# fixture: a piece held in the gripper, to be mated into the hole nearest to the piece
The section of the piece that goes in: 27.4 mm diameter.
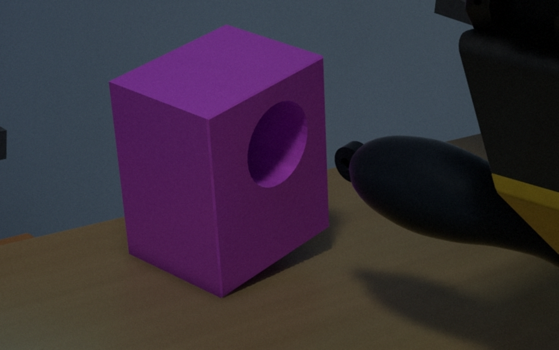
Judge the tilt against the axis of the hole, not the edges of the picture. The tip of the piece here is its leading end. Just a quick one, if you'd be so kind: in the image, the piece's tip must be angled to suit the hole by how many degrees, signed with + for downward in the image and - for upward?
-2°
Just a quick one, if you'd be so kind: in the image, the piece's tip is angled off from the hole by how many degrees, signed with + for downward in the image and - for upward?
+2°
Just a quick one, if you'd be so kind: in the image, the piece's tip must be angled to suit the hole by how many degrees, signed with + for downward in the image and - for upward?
-2°
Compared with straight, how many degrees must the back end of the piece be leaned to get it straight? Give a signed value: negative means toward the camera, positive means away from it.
+2°
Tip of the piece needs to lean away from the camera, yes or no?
No
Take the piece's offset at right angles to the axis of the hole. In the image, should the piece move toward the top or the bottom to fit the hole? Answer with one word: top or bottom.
bottom
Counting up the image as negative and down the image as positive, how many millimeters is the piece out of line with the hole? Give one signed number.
-3.2 mm
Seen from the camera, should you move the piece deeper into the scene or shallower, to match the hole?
Deeper
